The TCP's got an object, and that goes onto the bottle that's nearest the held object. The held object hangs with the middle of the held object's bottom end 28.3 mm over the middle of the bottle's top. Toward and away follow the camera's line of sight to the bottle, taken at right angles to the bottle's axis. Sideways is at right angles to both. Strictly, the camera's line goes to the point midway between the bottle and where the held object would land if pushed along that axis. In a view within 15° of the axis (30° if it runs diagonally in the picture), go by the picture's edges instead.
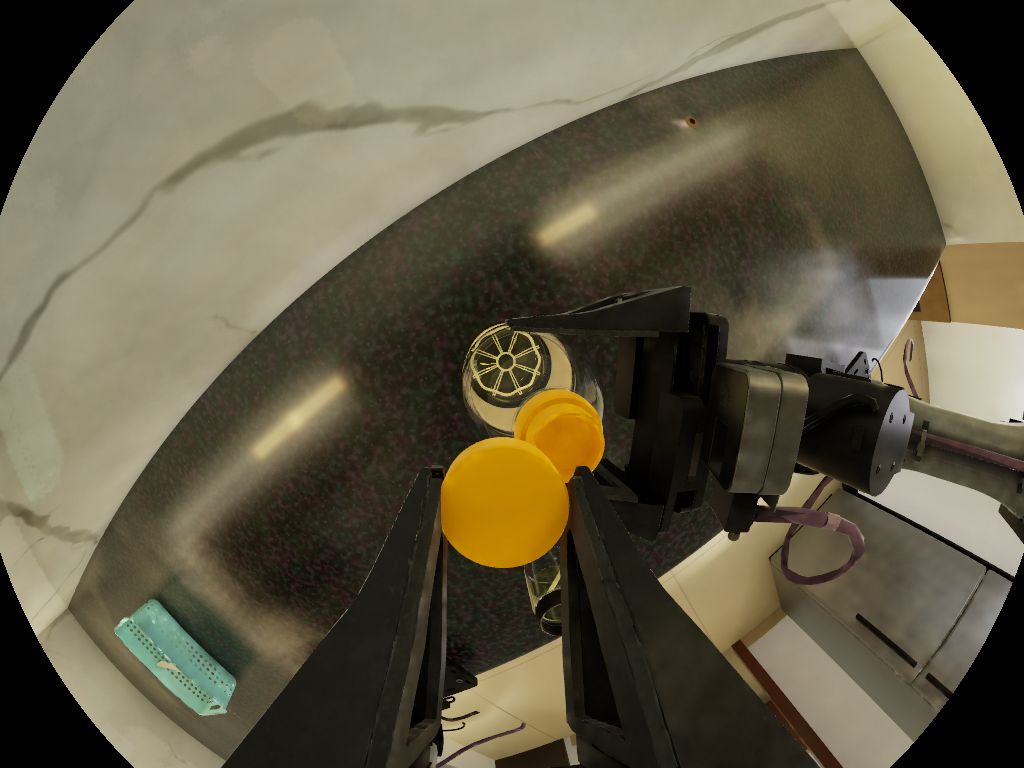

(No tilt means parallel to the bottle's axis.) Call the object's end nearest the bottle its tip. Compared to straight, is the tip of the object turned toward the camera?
No
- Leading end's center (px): (502, 495)
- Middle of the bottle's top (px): (568, 448)
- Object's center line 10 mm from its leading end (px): (503, 507)
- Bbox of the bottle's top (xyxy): [531, 411, 605, 483]
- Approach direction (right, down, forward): [-0.10, -0.16, 0.98]
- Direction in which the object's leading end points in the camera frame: [-0.06, 0.02, 1.00]
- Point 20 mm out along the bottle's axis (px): (586, 471)
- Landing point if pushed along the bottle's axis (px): (495, 456)
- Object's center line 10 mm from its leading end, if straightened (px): (505, 514)
